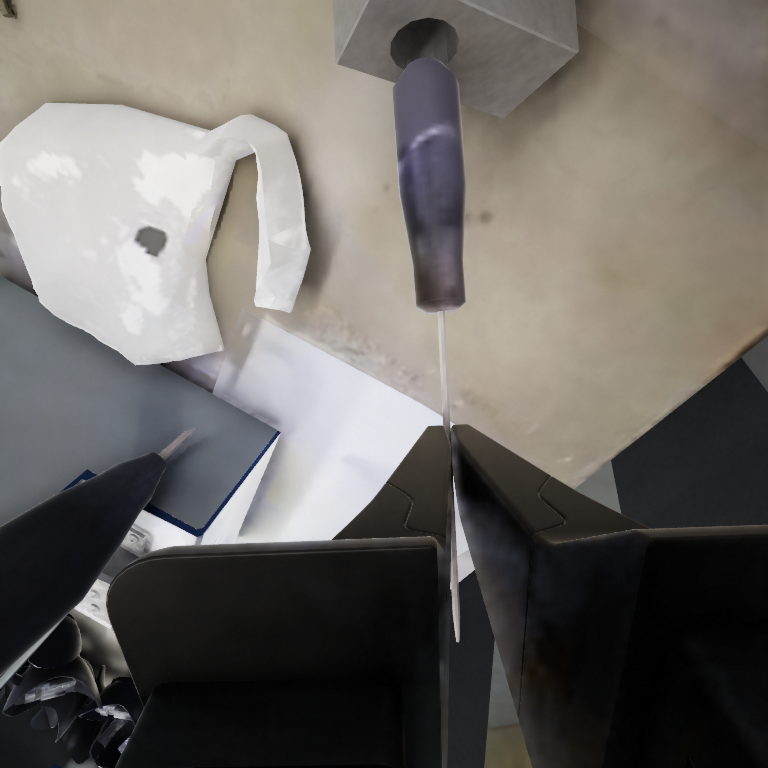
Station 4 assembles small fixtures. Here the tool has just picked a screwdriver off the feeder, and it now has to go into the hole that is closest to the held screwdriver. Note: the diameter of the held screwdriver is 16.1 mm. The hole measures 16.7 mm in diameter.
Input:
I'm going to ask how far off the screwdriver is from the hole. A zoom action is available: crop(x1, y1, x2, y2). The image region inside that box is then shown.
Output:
crop(240, 0, 600, 360)
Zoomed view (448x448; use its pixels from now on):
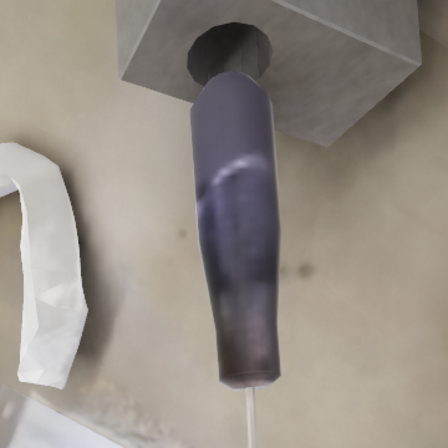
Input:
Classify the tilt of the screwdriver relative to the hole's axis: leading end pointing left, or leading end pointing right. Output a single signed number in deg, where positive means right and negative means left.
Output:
-1
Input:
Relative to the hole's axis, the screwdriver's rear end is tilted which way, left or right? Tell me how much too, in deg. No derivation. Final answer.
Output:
right, 1°
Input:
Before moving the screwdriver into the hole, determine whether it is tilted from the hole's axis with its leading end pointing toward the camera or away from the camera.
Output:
toward
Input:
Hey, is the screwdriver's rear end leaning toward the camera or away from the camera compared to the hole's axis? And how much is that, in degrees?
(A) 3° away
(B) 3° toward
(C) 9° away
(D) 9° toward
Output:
A
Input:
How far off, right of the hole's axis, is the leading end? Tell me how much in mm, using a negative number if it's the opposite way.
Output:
-0.4
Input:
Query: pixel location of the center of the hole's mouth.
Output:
(229, 59)
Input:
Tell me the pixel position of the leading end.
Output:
(228, 89)
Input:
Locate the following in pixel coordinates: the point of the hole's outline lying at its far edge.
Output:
(231, 91)
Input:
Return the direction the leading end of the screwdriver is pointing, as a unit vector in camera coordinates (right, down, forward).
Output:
[-0.07, -1.00, 0.01]
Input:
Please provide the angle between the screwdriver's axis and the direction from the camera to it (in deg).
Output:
56°
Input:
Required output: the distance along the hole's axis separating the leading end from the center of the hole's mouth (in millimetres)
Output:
6.2 mm
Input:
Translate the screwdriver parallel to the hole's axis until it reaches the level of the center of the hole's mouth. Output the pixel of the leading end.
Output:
(227, 58)
